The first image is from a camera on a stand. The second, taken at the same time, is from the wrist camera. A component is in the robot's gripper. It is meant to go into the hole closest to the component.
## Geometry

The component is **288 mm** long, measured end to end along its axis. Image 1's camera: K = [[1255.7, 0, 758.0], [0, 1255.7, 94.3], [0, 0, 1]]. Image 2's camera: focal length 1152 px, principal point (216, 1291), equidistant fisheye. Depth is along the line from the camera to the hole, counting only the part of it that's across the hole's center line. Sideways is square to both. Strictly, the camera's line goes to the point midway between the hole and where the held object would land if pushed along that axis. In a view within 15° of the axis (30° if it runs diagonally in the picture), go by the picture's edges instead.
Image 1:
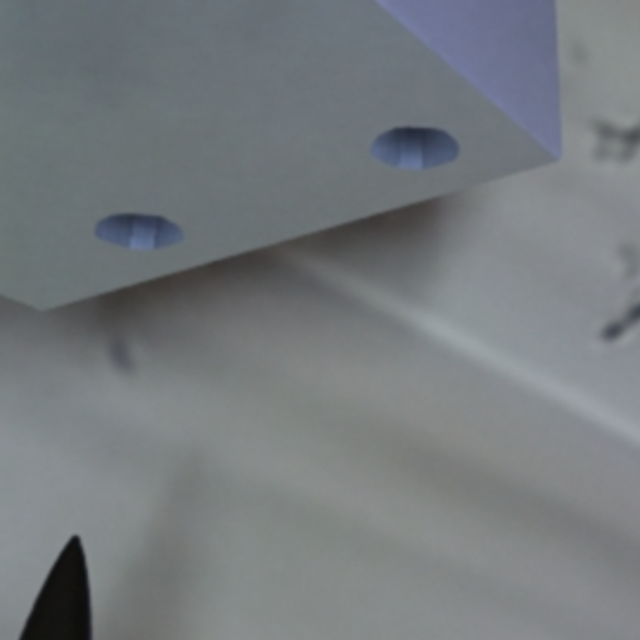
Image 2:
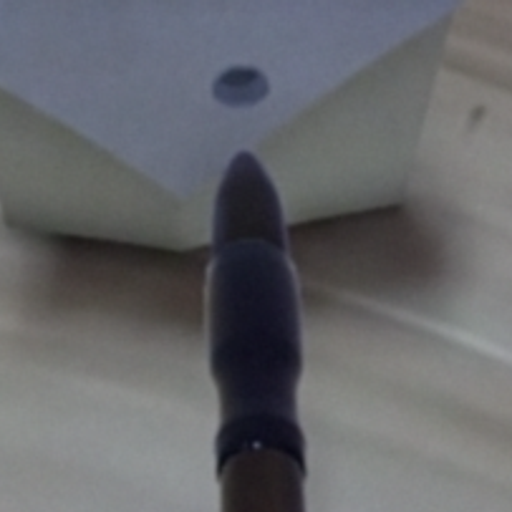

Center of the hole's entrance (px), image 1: (139, 231)
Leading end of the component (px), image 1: (75, 535)
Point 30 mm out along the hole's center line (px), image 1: (95, 527)
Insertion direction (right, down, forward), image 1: [-0.12, -0.85, 0.51]
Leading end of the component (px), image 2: (244, 150)
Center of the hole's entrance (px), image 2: (240, 86)
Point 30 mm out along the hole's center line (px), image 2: (254, 162)
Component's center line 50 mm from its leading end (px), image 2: (254, 338)
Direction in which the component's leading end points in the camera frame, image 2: [-0.01, -0.99, 0.14]
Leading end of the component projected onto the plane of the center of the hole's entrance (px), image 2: (230, 72)
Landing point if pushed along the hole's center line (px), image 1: (124, 218)
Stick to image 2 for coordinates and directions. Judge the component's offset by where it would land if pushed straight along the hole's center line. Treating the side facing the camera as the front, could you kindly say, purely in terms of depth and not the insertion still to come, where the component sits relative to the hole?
In front of it
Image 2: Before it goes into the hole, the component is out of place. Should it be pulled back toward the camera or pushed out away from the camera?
Pushed out
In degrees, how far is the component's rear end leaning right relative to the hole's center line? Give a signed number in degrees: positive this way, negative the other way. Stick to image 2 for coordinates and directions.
-2.3
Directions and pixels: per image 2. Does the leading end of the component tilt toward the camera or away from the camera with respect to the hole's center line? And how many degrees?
Away, 1.2 deg
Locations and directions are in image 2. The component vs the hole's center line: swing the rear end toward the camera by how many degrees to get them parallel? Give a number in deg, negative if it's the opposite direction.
-1.2
